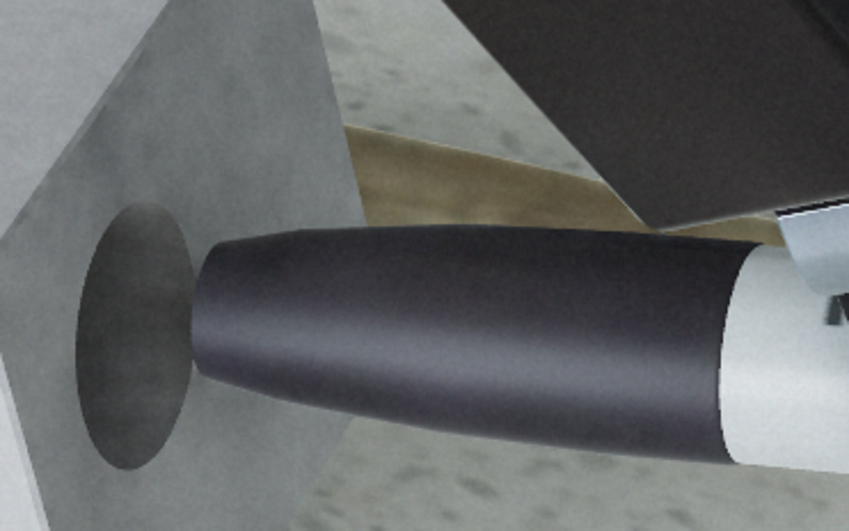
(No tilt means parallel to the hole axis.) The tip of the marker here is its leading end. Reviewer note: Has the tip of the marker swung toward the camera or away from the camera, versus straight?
The tip has swung 6° toward the camera.
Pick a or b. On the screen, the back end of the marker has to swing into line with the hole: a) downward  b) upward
b
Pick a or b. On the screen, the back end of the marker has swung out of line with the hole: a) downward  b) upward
a
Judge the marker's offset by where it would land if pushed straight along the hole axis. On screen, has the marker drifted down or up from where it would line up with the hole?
Up
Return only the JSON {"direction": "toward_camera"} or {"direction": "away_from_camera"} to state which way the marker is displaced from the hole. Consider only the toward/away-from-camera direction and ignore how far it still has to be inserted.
{"direction": "toward_camera"}
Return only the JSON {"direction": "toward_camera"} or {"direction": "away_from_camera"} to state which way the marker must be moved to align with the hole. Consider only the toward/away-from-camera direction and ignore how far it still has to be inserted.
{"direction": "away_from_camera"}
